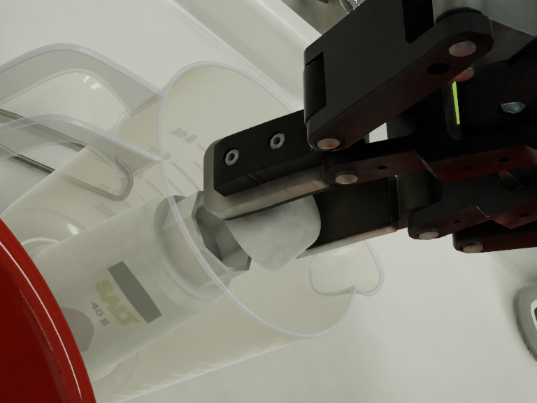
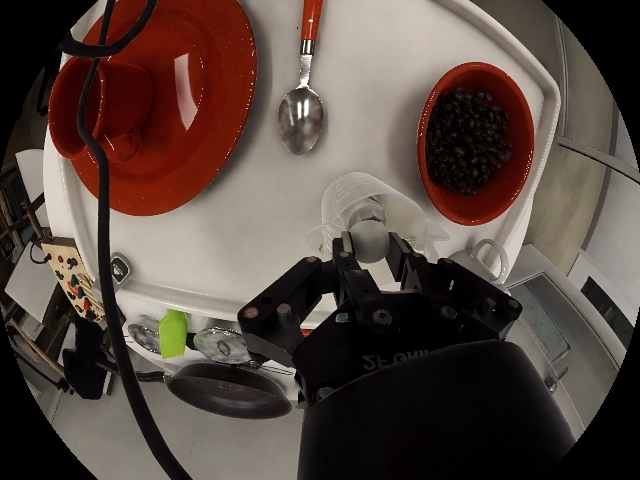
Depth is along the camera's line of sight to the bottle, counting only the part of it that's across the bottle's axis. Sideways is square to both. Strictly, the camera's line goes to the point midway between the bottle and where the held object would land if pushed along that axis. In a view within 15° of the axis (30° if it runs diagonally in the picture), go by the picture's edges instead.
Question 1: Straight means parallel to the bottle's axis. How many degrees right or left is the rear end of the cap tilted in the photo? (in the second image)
11° left.

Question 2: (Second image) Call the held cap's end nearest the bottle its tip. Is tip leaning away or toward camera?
toward

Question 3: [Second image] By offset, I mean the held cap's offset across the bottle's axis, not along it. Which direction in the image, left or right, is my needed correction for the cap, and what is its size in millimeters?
Right, 4.8 mm
